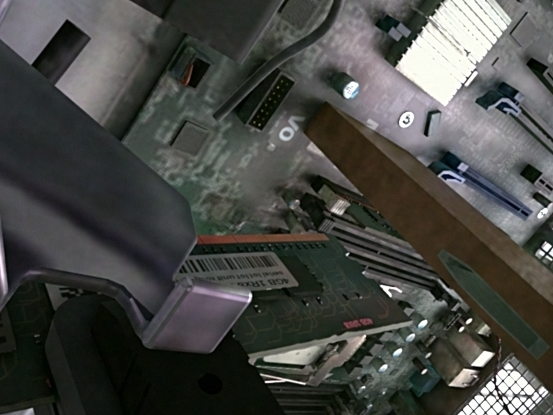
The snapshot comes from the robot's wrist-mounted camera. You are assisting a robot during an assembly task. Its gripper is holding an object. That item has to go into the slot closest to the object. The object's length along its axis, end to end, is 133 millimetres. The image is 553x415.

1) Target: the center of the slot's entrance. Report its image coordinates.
[486, 298]

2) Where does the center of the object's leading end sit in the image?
[368, 275]

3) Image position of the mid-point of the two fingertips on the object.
[128, 365]

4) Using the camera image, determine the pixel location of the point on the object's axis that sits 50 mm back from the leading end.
[182, 295]

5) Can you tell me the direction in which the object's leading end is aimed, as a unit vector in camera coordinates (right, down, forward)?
[0.74, 0.05, 0.67]

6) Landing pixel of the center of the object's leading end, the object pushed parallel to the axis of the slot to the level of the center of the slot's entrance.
[443, 298]

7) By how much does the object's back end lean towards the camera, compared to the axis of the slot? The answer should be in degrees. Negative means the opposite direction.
-1

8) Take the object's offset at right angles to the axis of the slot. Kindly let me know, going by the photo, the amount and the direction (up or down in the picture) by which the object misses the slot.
Down, 3.5 mm

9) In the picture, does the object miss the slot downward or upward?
It misses downward in the picture.

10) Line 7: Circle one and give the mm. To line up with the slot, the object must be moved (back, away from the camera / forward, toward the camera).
Forward, toward the camera, 12.1 mm

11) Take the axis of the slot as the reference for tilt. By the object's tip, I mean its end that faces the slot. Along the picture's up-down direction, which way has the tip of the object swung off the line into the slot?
Upward

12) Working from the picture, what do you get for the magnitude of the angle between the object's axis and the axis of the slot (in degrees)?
14°
